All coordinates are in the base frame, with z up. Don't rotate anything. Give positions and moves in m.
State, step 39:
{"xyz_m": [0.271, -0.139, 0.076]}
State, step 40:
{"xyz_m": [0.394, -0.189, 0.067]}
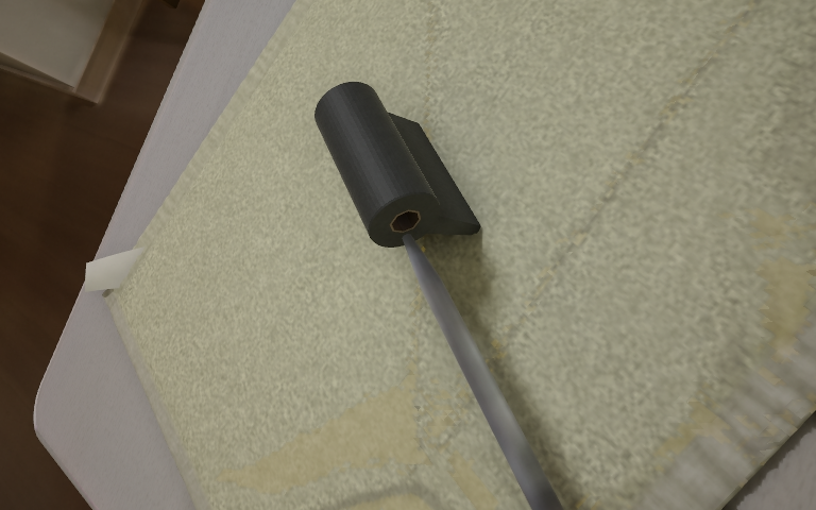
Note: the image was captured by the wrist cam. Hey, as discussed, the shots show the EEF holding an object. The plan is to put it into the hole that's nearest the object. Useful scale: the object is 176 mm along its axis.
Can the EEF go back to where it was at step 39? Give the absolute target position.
[0.271, -0.139, 0.076]
